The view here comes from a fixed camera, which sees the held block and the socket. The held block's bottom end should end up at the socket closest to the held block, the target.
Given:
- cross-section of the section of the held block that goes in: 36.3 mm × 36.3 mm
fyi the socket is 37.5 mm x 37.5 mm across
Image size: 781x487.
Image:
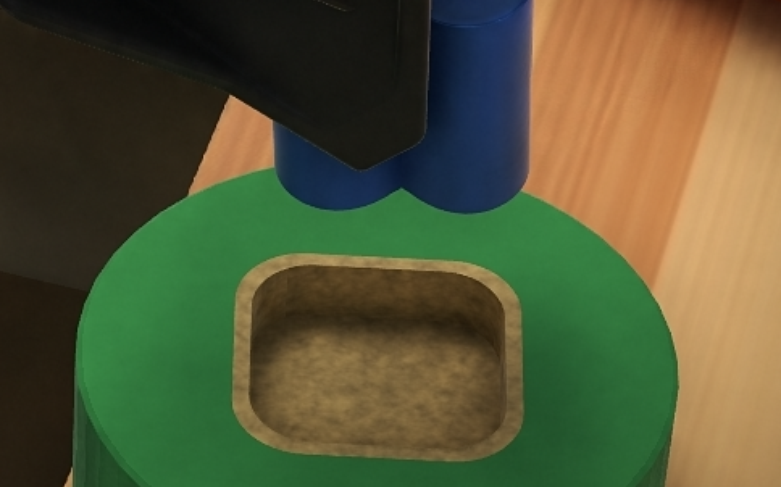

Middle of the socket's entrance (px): (378, 355)
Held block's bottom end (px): (404, 116)
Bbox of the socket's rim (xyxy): [246, 261, 507, 452]
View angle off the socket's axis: 46°
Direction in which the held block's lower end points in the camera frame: [0.02, 0.63, 0.78]
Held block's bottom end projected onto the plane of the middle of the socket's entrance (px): (388, 302)

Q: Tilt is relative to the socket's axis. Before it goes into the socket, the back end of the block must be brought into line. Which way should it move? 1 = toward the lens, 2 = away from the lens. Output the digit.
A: 2

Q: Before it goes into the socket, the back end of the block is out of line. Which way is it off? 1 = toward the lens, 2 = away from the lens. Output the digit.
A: 1

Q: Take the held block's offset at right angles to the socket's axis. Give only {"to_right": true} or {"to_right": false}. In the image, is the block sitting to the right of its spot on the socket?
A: {"to_right": true}

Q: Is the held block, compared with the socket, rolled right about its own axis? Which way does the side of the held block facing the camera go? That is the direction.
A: No

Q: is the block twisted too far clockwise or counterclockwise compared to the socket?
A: clockwise

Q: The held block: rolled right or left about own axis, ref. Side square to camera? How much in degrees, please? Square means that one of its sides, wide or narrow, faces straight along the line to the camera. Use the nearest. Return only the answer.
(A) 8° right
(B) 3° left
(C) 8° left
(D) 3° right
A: B

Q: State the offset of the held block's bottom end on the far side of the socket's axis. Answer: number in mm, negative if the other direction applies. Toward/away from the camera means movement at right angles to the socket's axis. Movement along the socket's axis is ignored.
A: 11.5

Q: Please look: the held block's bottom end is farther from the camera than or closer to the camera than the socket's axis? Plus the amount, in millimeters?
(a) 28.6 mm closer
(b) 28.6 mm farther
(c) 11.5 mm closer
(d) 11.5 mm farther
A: d
